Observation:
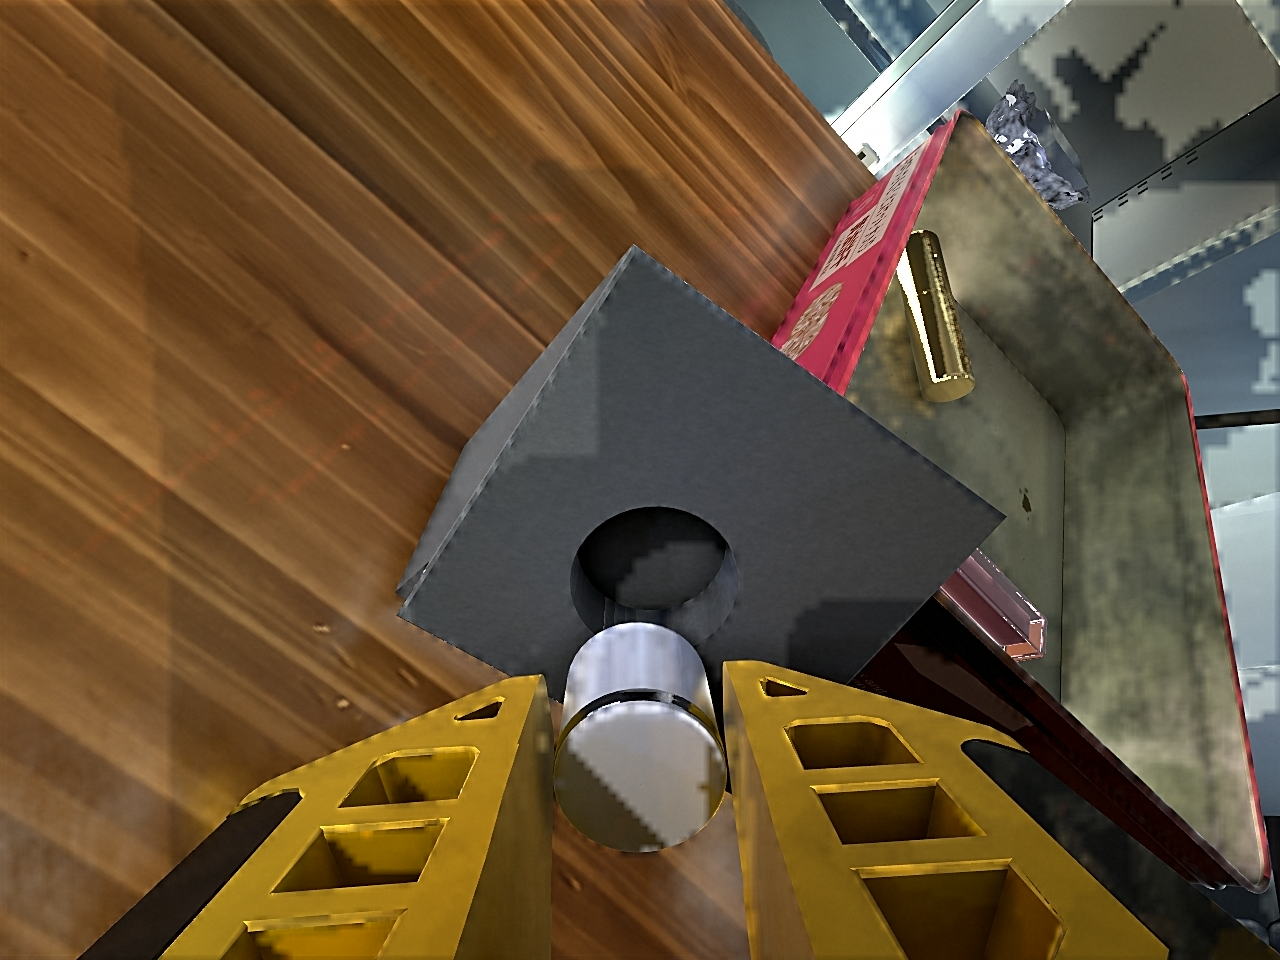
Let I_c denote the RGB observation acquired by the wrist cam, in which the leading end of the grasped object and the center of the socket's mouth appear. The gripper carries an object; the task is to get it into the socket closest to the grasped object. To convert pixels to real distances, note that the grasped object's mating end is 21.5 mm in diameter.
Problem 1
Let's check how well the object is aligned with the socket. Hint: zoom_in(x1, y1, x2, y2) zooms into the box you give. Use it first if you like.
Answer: zoom_in(330, 260, 890, 820)
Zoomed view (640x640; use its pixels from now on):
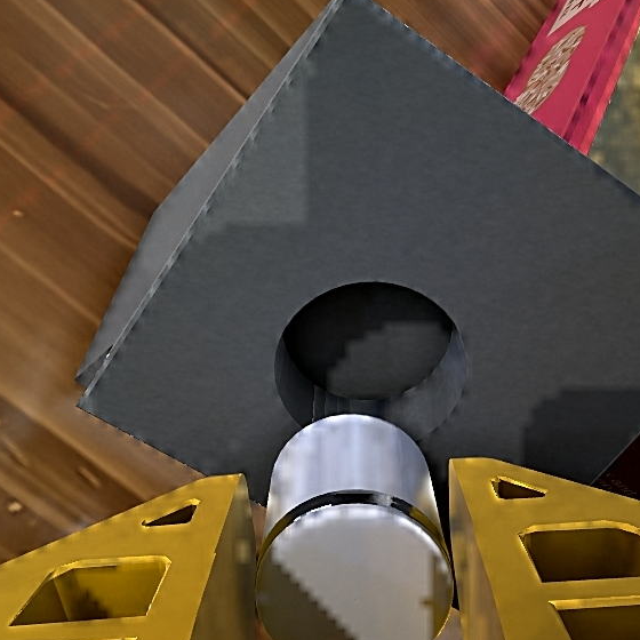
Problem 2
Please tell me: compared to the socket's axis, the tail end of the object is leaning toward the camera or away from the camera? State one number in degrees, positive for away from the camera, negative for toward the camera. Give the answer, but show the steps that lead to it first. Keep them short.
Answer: If it were straight, the object would be seen about 38° from end-on
It's seen about 33° from end-on
Its tail end leans 38 - 33 = 5° toward the camera, so its leading end points away from the camera
=> -5
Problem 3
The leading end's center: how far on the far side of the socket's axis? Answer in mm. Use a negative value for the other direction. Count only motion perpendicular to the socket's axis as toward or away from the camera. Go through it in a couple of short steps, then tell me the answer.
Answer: Leading end at [350, 483], socket at [370, 370]
Gap along the axis ≈ 2.7 mm
Pushed straight in, it lands at [350, 471]
Its miss has a component of 99.6 px away from the camera
Scale that way ≈ 6.29 px/mm
Offset = 99.6 / 6.29 = 15.8 mm
=> 15.8
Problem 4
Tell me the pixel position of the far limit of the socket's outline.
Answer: [373, 451]
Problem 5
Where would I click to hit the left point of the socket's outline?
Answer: [274, 374]
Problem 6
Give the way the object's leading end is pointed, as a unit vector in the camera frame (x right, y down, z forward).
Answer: [-0.03, -0.26, 0.96]
